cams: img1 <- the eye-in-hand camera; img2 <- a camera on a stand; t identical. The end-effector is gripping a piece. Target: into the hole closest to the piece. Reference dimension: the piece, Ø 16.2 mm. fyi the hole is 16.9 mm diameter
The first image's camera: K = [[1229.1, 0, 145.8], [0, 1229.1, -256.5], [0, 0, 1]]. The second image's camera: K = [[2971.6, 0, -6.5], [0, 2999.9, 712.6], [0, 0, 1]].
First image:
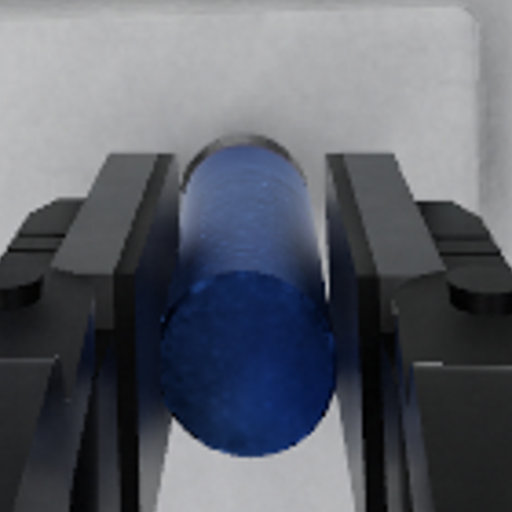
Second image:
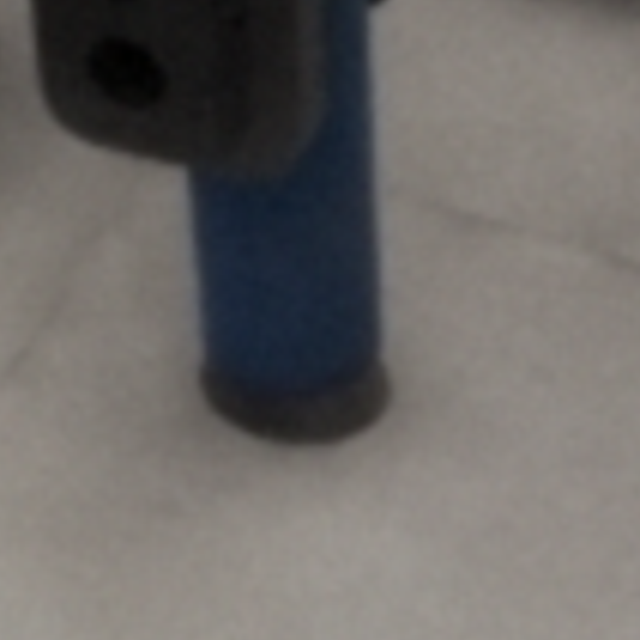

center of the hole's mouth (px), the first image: (243, 200)
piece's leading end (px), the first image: (247, 206)
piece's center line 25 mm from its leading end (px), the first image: (246, 269)
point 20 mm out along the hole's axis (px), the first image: (264, 263)
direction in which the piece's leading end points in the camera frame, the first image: [0.09, 0.10, 0.99]
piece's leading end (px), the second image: (292, 343)
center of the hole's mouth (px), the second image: (295, 380)
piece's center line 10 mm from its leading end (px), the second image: (287, 258)
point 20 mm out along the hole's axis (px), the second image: (315, 196)
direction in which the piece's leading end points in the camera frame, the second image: [0.12, 0.64, 0.76]
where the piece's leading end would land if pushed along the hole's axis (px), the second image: (289, 378)
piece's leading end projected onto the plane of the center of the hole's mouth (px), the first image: (243, 195)
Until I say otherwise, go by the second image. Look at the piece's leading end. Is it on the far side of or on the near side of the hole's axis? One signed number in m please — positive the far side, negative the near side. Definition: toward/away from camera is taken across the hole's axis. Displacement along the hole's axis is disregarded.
0.0003
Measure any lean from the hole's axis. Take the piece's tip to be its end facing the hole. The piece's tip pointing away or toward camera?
away
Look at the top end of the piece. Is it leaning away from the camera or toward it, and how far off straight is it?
Toward the camera, 6 degrees
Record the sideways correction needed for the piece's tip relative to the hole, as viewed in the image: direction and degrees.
Left, 7°
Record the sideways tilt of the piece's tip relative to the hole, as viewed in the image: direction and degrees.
Right, 7°
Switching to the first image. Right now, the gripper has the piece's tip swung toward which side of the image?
Right
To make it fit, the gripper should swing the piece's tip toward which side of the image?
Left
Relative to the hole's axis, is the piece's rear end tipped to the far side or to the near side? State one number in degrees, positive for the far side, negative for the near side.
-7
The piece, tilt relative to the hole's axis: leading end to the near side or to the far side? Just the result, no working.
far side
